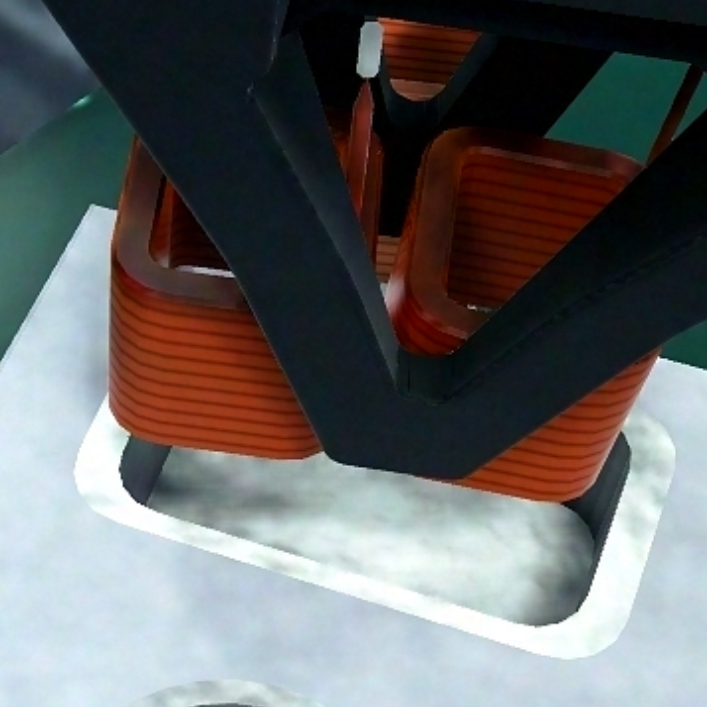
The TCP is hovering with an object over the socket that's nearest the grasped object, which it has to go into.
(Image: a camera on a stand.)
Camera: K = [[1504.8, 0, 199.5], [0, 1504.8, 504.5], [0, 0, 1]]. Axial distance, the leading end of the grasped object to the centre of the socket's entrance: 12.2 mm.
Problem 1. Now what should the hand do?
Tilt the object's rear end 3.7° left, pivoting on its lower end. Twist it 12.6° clockwise, as seen from its rear end. Move the object 3 mm right and 3 mm towards the camera. Then slide it straight in.
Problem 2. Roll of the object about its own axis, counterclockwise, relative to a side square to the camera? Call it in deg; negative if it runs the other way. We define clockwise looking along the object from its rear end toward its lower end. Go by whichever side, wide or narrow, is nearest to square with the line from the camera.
6.2
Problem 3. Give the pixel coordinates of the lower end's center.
[361, 366]
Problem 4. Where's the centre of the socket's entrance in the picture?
[375, 455]
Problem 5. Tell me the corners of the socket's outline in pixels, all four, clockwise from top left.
[197, 295], [640, 418], [582, 644], [99, 494]
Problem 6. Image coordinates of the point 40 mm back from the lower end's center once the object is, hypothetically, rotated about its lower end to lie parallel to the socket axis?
[402, 74]
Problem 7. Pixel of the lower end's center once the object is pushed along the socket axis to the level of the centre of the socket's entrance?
[351, 433]
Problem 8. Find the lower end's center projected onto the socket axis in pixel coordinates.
[386, 389]
